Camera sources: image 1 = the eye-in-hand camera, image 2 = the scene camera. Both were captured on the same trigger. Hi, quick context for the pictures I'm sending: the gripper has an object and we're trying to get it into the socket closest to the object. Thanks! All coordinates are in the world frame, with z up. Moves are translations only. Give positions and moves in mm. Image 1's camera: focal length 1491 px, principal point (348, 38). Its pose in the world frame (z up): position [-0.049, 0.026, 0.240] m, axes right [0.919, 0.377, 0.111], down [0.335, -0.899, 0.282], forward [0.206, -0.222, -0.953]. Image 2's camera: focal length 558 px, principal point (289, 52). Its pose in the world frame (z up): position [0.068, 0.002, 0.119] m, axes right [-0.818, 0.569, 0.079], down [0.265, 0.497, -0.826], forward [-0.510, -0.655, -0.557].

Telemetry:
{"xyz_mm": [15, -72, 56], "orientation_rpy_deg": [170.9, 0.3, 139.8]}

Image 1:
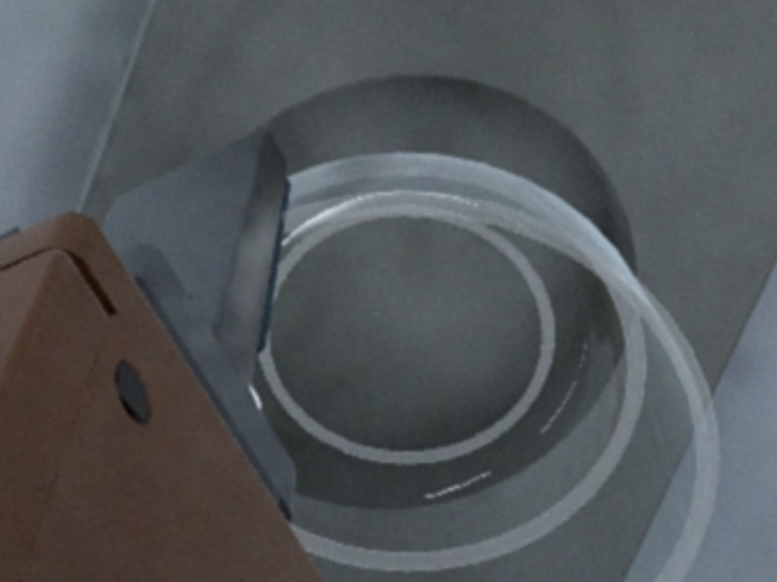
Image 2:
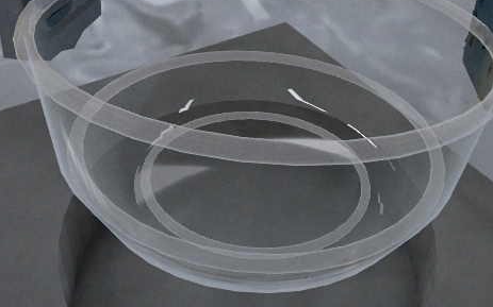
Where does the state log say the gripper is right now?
[15, -72, 56]
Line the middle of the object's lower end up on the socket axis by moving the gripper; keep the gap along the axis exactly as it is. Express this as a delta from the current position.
[1, 1, 0]
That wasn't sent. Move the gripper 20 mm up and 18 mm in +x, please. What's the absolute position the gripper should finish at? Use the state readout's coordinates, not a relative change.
[33, -72, 76]
